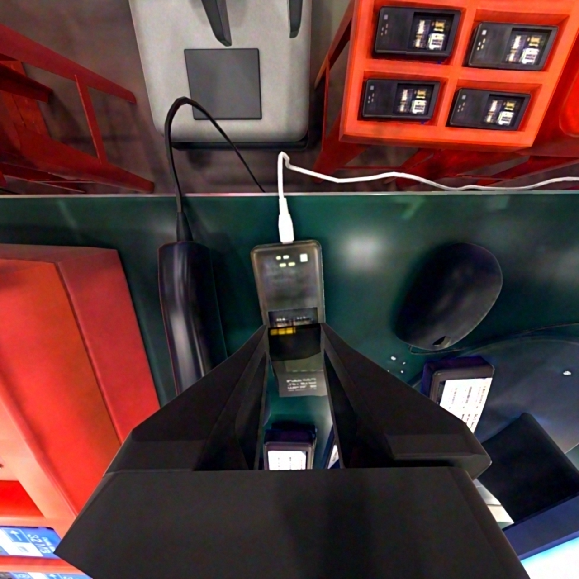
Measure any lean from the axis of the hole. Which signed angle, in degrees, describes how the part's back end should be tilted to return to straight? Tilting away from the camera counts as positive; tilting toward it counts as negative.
-6°
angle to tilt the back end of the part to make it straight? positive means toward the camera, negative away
+6°
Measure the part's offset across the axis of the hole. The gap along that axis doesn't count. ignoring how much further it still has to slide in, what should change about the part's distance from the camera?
make it farther
